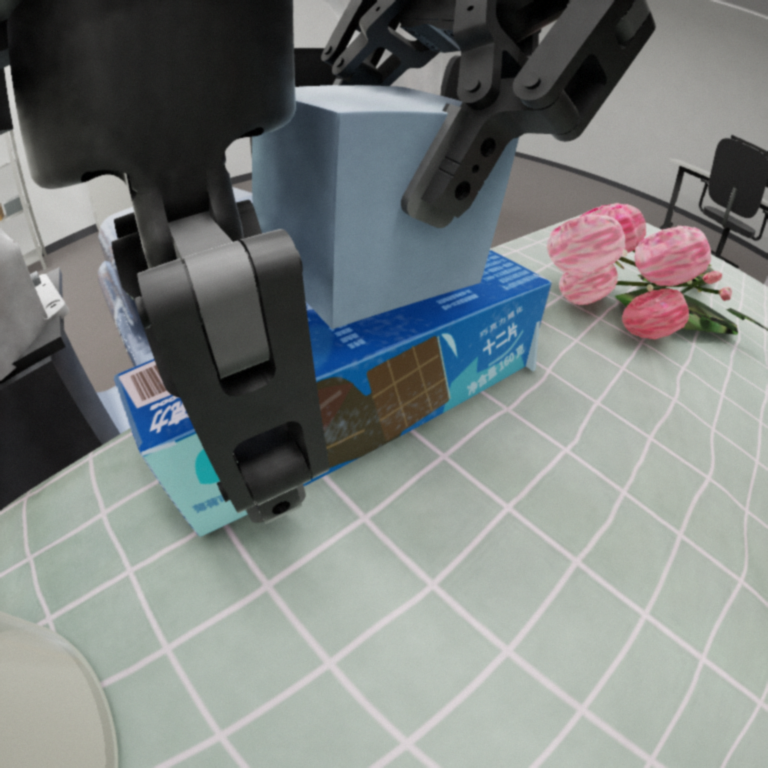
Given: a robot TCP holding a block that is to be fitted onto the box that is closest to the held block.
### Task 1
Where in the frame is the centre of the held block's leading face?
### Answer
(362, 260)

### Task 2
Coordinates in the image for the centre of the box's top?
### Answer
(363, 315)

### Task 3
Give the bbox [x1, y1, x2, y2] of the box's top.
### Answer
[116, 251, 551, 438]

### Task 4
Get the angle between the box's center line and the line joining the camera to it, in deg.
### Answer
58 degrees

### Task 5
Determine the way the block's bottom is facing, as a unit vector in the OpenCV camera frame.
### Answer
[-0.09, 0.67, 0.74]

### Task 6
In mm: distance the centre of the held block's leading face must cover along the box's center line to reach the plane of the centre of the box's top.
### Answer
16.7 mm

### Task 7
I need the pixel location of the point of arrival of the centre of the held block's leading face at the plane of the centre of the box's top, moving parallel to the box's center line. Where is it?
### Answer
(363, 293)

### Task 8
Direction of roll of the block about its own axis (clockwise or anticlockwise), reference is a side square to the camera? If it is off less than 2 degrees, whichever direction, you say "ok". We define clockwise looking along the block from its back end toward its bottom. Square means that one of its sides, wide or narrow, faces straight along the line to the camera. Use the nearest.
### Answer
anticlockwise

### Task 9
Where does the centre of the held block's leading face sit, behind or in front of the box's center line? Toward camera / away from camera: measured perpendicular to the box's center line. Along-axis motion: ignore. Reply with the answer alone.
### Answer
behind

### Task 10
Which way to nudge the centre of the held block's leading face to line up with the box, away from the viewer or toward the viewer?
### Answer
toward
